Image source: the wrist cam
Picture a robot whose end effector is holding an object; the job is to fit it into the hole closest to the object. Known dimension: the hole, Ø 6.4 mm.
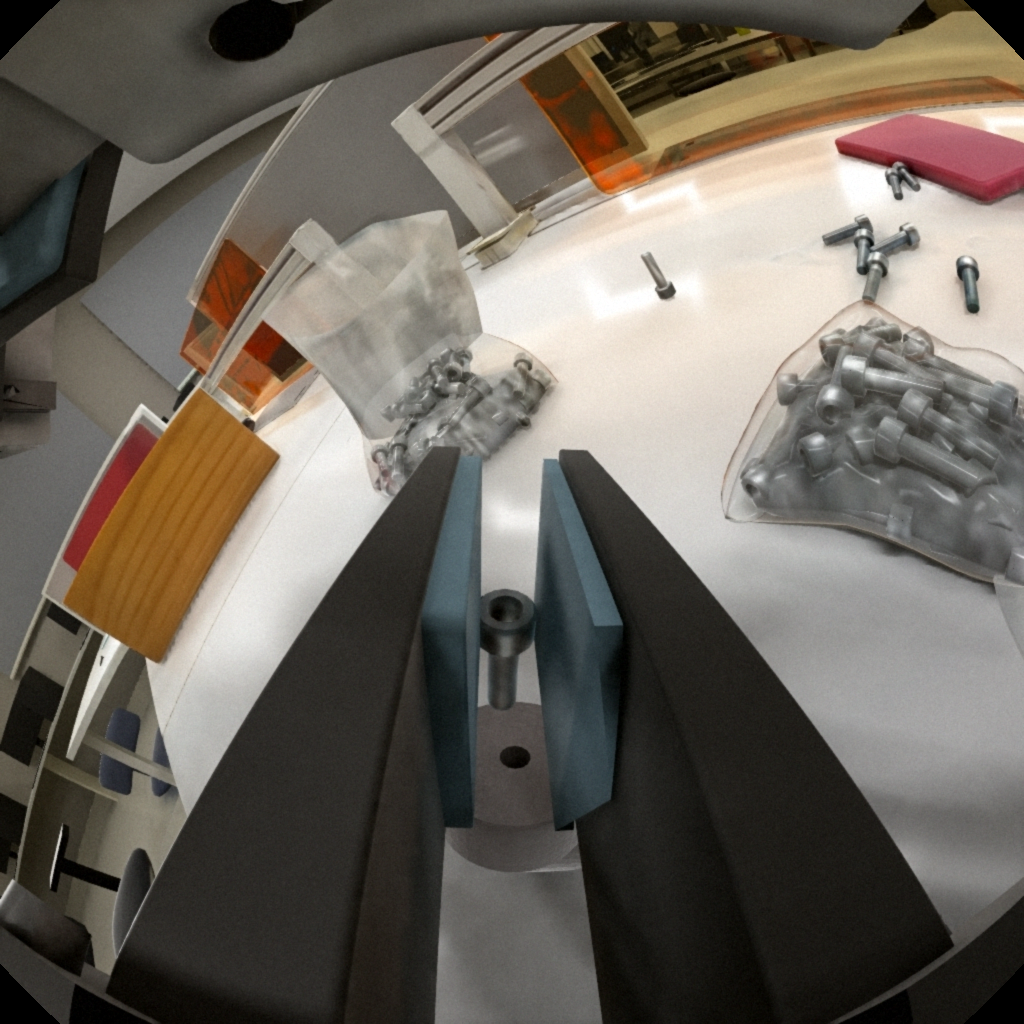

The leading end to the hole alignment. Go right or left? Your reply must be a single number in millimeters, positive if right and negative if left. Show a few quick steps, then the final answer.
Leading end at (501, 699), hole at (515, 757)
Gap along the axis ≈ 14.2 mm
Pushed straight in, it lands at (500, 747)
Its miss has a component of 14.7 px left
Scale that way ≈ 4.85 px/mm
Offset = 14.7 / 4.85 = 3.0 mm
=> 3.0

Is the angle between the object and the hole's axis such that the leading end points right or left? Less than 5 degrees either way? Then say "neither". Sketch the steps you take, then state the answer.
Leading end at (501, 699)
20 mm back along its center line: (504, 634)
If it were straight, that would be at (503, 613)
The difference has a component of 2.5 px right
At about 6.1 px/mm, that's 2.5 / 6.1 = 0.4 mm
Its back end leans asin(0.4 / 20) = 1° that way, so its leading end points left
=> neither

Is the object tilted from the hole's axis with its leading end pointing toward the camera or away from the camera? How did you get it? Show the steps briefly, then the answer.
Leading end at (501, 699)
20 mm back along its center line: (504, 634)
If it were straight, that would be at (503, 613)
The difference has a component of 17.4 px toward the camera
At about 3.36 px/mm, that's 17.4 / 3.36 = 5.2 mm
Its back end leans asin(5.2 / 20) = 15° that way, so its leading end points away from the camera
=> away

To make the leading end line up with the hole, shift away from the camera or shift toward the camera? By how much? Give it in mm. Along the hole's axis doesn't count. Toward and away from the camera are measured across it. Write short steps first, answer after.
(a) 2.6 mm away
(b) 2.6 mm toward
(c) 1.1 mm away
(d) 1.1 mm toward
Leading end at (501, 699), hole at (515, 757)
Gap along the axis ≈ 14.2 mm
Pushed straight in, it lands at (500, 747)
Its miss has a component of 9.2 px away from the camera
Scale that way ≈ 3.52 px/mm
Offset = 9.2 / 3.52 = 2.6 mm
=> b
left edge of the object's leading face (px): (486, 699)
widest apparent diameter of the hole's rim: 31 px
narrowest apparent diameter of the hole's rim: 23 px
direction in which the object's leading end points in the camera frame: [-0.04, 0.82, 0.58]
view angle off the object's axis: 32 degrees
